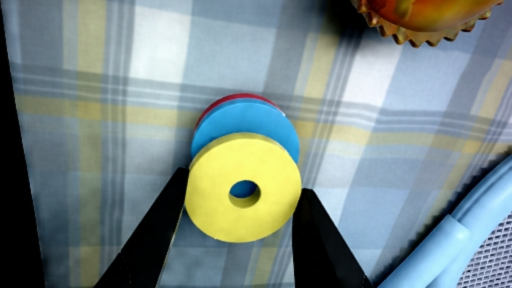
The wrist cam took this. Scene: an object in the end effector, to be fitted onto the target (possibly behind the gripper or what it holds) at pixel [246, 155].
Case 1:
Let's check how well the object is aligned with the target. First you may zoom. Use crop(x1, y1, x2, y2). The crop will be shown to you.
crop(130, 48, 370, 288)
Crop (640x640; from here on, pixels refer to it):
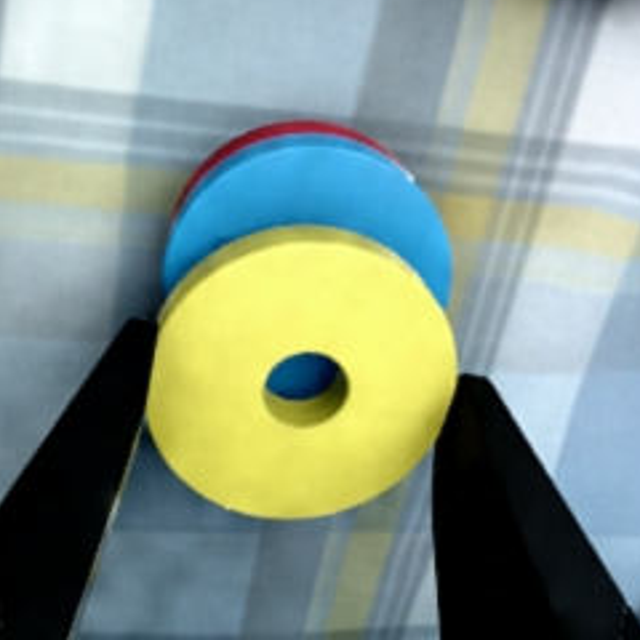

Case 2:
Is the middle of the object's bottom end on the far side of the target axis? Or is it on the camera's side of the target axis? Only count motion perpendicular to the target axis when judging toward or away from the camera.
far side

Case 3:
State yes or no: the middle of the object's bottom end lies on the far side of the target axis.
yes

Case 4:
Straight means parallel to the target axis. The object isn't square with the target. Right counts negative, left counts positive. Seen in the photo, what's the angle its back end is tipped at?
-2°

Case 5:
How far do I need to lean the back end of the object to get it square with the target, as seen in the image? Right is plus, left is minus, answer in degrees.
-2°

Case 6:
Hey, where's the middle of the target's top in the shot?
(311, 287)

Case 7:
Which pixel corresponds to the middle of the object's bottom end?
(299, 364)

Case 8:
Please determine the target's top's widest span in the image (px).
294 px

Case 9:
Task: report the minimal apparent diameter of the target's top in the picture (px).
264 px

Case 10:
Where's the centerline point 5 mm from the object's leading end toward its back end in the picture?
(303, 381)

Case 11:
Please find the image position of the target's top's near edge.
(282, 146)

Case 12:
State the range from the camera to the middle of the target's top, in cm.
11.3 cm

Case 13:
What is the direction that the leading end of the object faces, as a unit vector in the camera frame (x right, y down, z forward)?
[-0.17, -0.35, 0.92]

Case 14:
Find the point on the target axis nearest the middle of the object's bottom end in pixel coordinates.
(315, 303)

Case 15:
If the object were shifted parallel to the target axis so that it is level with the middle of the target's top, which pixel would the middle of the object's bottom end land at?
(296, 346)

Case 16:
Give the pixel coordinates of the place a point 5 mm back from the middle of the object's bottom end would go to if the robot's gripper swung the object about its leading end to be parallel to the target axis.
(302, 382)
